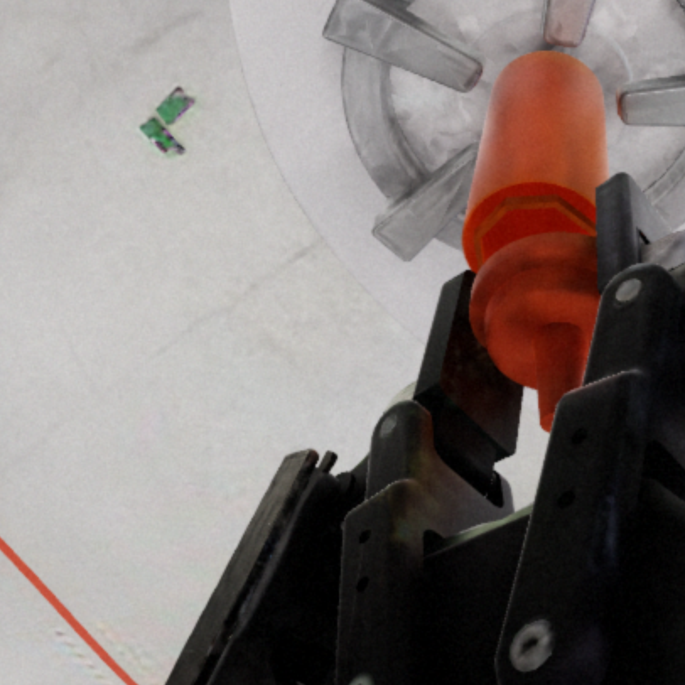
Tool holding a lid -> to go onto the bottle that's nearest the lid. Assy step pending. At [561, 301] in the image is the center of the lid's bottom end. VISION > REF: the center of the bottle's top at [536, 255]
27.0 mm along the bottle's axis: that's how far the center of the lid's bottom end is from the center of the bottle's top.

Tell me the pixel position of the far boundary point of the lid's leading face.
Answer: [557, 365]
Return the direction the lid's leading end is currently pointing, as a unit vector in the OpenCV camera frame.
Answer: [0.06, -0.65, 0.76]
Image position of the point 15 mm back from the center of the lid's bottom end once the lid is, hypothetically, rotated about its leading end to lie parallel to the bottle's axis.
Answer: [560, 351]
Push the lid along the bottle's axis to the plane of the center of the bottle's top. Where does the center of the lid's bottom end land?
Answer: [562, 228]
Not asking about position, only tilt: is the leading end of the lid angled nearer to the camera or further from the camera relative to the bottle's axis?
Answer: Nearer
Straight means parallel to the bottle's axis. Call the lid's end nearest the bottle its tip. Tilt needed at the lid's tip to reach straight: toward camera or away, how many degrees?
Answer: Away, 4°
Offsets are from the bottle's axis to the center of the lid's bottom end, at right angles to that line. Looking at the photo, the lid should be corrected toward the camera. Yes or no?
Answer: No
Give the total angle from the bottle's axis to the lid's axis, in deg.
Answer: 4
